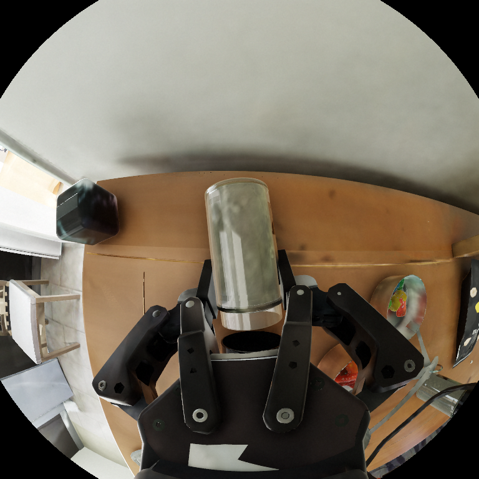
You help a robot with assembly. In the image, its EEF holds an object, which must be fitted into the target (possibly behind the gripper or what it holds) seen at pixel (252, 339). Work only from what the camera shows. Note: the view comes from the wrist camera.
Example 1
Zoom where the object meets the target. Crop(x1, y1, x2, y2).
crop(130, 160, 360, 390)
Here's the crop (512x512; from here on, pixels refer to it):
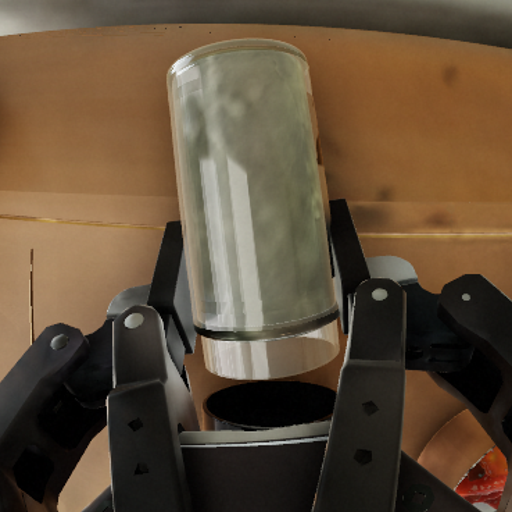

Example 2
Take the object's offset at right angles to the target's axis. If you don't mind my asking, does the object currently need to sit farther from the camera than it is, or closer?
farther

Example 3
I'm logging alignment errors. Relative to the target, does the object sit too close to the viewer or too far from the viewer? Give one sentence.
It sits too close to the viewer.

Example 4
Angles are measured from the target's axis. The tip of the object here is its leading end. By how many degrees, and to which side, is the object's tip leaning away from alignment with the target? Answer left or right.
5.4 degrees, right

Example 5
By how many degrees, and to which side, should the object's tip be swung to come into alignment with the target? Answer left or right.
5.4 degrees, left

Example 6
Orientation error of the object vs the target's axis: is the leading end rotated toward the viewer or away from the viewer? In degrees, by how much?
away, 3.5°

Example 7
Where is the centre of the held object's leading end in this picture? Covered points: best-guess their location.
(272, 355)

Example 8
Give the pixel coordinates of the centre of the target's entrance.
(273, 400)

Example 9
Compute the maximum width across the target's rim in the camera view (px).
135 px

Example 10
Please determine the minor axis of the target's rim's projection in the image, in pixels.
46 px

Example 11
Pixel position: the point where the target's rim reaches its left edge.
(206, 400)

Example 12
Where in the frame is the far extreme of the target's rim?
(273, 380)

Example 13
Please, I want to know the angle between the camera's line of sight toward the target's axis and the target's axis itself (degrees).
69.4°

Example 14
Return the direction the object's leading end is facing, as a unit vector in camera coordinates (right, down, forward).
[0.12, 0.99, -0.11]

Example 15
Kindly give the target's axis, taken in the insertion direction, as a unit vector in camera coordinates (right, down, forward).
[0.02, 0.99, -0.17]

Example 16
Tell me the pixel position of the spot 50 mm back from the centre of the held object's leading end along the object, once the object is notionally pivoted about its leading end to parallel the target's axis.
(268, 188)

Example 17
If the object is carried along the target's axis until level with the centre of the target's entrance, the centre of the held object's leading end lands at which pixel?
(272, 405)

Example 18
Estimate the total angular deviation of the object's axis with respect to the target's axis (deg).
6.5°
